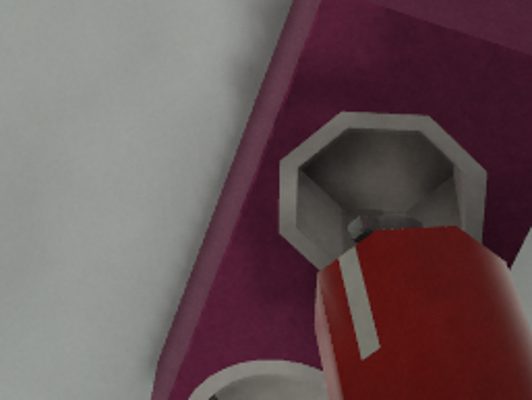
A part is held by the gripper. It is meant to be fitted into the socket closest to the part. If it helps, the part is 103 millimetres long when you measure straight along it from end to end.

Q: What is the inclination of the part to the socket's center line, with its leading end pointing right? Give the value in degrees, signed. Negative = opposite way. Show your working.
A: Leading end at (390, 231)
30 mm back along its center line: (427, 361)
If it were straight, that would be at (399, 333)
The difference has a component of 26.9 px right
At about 5.95 px/mm, that's 26.9 / 5.95 = 4.5 mm
Its back end leans asin(4.5 / 30) = 9° that way, so its leading end points left
Answer: -9
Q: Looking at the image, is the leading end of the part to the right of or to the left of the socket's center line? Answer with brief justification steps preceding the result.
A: Leading end at (390, 231), socket at (380, 203)
Gap along the axis ≈ 18.1 mm
Pushed straight in, it lands at (386, 180)
Its miss has a component of 7.6 px right
Scale that way ≈ 4.91 px/mm
Offset = 7.6 / 4.91 = 1.5 mm
Answer: Right
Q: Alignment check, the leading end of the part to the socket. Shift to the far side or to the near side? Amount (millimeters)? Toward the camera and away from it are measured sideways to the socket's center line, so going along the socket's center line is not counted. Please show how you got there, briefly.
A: Leading end at (390, 231), socket at (380, 203)
Gap along the axis ≈ 18.1 mm
Pushed straight in, it lands at (386, 180)
Its miss has a component of 22.5 px to the near side
Scale that way ≈ 4.2 px/mm
Offset = 22.5 / 4.2 = 5.4 mm
Answer: 5.4 mm to the far side
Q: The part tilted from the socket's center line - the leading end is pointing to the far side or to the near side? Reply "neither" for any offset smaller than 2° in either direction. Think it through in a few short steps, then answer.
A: Leading end at (390, 231)
30 mm back along its center line: (427, 361)
If it were straight, that would be at (399, 333)
The difference has a component of 33.9 px to the far side
At about 4.84 px/mm, that's 33.9 / 4.84 = 7.0 mm
Its back end leans asin(7.0 / 30) = 13° that way, so its leading end points to the near side
Answer: Near side
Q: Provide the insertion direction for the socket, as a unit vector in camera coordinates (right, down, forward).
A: [0.14, -0.33, 0.93]
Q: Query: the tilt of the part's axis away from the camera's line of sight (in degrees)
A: 48
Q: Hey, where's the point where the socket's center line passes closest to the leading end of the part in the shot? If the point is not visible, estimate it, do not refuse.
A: (384, 255)
